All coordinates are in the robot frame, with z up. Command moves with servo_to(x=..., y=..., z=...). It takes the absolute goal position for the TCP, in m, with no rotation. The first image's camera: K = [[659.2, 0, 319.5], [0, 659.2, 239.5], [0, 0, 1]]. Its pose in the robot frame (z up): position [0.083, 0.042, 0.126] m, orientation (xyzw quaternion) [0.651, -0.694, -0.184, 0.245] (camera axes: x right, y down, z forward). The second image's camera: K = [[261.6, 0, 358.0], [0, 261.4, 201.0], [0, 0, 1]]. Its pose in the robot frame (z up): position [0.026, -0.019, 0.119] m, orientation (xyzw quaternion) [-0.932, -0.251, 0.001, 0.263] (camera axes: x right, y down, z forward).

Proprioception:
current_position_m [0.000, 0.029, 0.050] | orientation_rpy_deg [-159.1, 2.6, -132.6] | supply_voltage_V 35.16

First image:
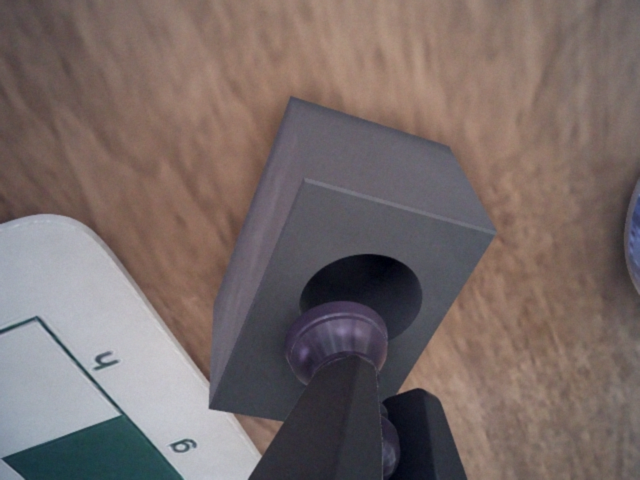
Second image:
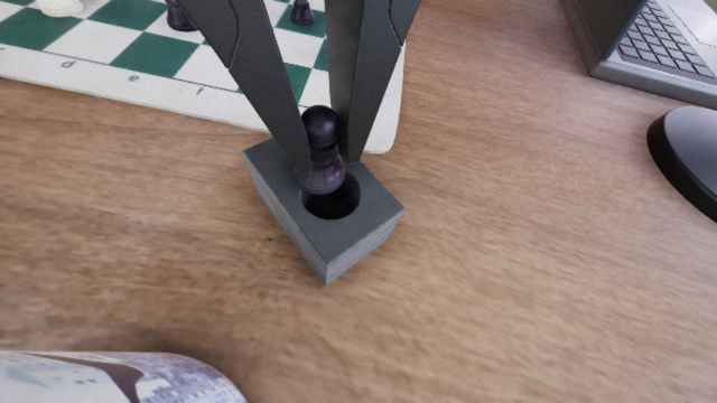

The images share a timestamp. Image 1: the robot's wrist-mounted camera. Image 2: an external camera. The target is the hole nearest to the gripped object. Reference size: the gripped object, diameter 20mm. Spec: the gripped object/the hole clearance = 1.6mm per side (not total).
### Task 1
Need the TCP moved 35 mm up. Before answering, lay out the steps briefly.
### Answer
Now at [0.000, 0.029, 0.050]
Move by [0.000, 0.000, 0.035]
x: 0.000 + 0.000 = 0.000
y: 0.029 + 0.000 = 0.029
z: 0.050 + 0.035 = 0.085
Answer: servo_to(x=0.000, y=0.029, z=0.085)
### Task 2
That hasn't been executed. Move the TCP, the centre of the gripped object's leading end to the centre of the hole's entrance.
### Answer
servo_to(x=0.008, y=0.024, z=0.049)
